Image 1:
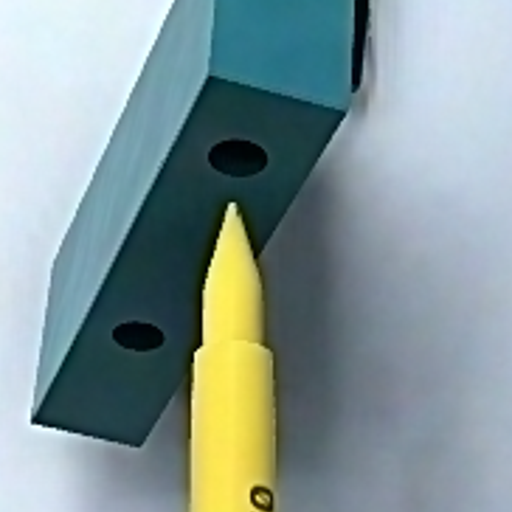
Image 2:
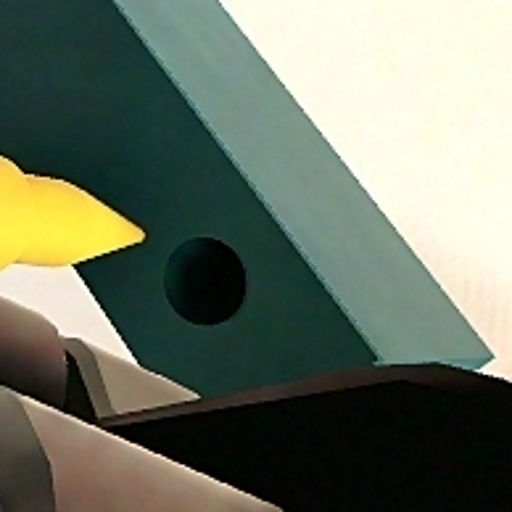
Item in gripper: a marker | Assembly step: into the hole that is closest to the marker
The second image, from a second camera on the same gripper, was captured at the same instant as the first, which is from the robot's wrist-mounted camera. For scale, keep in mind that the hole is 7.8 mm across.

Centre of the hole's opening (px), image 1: (238, 158)
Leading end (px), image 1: (233, 201)
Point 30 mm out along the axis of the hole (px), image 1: (222, 352)
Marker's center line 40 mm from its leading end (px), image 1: (233, 490)
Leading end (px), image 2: (141, 235)
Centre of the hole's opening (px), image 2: (204, 281)
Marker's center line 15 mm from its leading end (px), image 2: (38, 221)
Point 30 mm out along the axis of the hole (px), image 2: (49, 274)
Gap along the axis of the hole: 2 mm
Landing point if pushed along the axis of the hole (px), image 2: (153, 236)
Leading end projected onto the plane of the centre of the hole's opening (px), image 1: (234, 187)
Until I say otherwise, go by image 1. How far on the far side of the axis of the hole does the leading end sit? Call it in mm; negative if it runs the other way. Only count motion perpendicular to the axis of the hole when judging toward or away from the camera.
6
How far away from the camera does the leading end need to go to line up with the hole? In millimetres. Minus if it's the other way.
-6
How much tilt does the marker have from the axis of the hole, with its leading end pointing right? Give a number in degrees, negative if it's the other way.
-4
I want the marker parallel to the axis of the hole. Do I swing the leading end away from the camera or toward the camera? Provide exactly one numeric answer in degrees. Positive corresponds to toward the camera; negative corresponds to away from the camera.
-10
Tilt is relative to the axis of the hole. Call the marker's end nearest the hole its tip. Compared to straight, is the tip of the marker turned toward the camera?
Yes
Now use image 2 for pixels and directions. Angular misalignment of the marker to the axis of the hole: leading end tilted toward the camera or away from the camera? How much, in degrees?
Toward, 11°
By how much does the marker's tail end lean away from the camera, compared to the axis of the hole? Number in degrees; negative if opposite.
11
